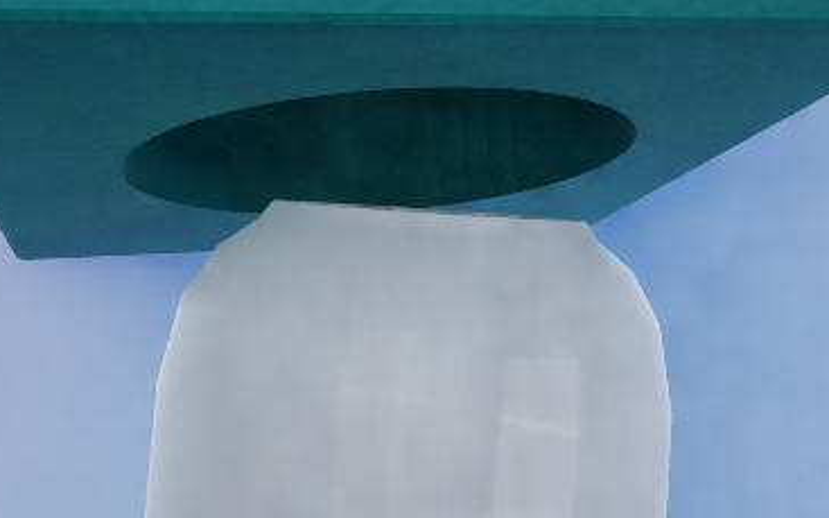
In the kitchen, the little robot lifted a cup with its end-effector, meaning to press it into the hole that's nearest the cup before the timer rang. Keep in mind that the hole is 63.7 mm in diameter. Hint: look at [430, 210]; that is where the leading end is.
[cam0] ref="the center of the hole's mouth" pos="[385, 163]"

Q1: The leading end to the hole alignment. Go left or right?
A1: left
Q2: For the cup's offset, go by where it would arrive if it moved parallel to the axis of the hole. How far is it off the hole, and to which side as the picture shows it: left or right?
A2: 5.1 mm to the right
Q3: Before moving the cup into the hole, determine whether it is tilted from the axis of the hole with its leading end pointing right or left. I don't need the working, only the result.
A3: right
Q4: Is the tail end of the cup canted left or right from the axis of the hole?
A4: left
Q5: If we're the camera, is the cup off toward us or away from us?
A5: toward us
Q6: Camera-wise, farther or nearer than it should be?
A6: Nearer
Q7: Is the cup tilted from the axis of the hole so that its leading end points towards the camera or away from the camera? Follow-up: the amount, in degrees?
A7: towards, 12 degrees
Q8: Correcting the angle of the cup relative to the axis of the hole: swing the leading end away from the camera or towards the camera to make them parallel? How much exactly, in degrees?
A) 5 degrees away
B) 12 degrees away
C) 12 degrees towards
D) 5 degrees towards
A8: B
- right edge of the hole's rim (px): [633, 143]
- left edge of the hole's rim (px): [128, 183]
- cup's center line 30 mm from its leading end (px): [413, 458]
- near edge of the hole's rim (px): [374, 89]
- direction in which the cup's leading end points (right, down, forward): [0.07, -1.00, 0.04]
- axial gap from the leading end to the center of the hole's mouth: 7.5 mm
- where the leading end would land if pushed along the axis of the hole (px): [425, 151]
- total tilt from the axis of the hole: 15 degrees
